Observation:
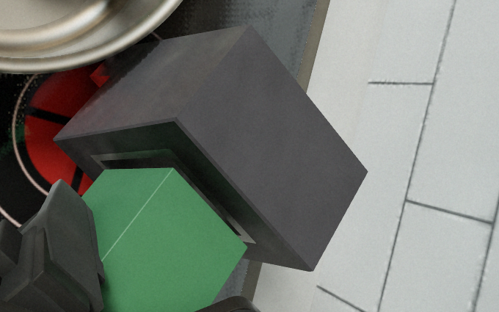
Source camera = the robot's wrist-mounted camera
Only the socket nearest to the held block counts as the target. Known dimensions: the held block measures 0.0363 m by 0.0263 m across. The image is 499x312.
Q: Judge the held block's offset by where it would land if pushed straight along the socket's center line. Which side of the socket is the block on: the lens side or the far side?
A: the lens side
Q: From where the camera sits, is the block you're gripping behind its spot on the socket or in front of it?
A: In front
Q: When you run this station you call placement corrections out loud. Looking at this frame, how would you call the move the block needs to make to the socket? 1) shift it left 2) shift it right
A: 1
